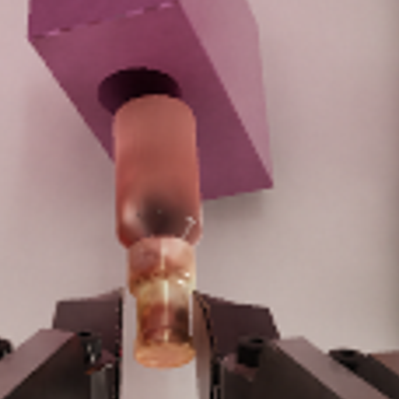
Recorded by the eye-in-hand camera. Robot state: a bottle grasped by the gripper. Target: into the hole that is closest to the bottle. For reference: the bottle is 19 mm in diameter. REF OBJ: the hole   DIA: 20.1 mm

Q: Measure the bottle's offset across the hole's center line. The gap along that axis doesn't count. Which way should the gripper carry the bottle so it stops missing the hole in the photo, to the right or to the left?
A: It should carry it to the left.
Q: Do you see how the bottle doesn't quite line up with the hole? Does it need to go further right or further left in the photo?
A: It needs to go further left.
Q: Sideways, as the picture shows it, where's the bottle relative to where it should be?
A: Too far right
